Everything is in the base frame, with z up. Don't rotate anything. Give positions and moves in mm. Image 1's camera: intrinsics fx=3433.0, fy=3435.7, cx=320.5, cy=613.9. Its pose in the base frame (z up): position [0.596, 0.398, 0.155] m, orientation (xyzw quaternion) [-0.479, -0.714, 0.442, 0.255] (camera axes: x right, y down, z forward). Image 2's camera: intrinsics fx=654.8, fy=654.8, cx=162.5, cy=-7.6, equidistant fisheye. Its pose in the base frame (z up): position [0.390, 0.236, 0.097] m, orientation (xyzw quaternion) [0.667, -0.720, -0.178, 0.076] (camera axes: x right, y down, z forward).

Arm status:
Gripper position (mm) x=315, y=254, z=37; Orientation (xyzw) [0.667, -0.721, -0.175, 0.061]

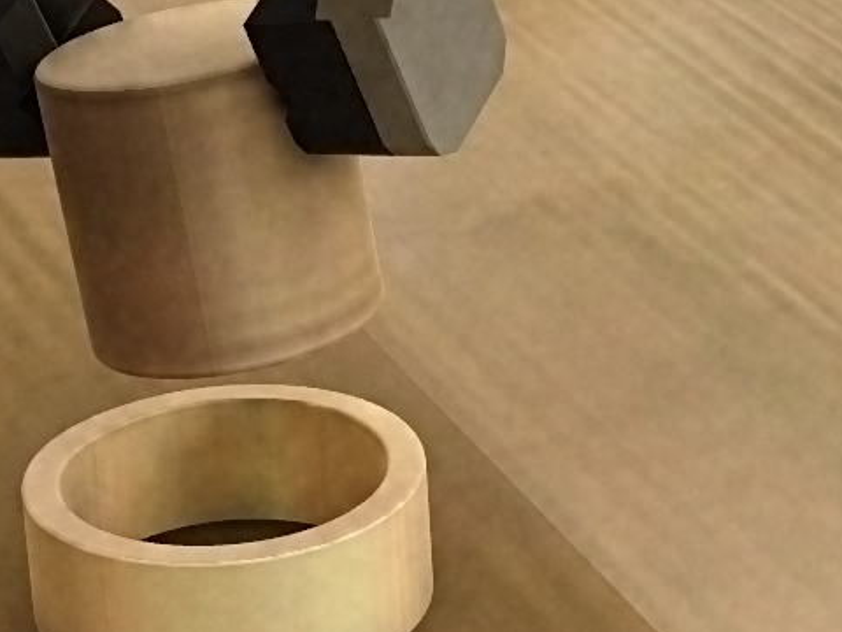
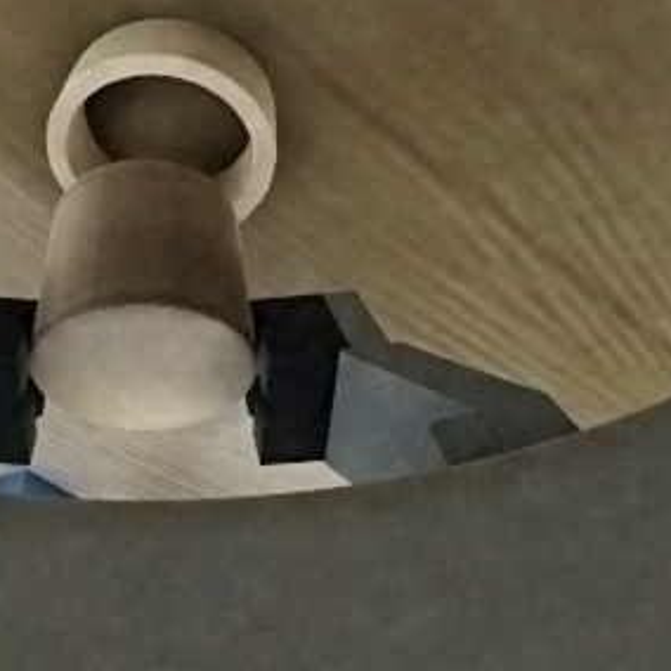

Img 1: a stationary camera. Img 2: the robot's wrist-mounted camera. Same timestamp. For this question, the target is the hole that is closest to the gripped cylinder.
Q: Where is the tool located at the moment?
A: x=315, y=254, z=37

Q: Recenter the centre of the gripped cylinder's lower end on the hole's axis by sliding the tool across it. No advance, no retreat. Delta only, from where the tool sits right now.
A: x=4, y=-1, z=0
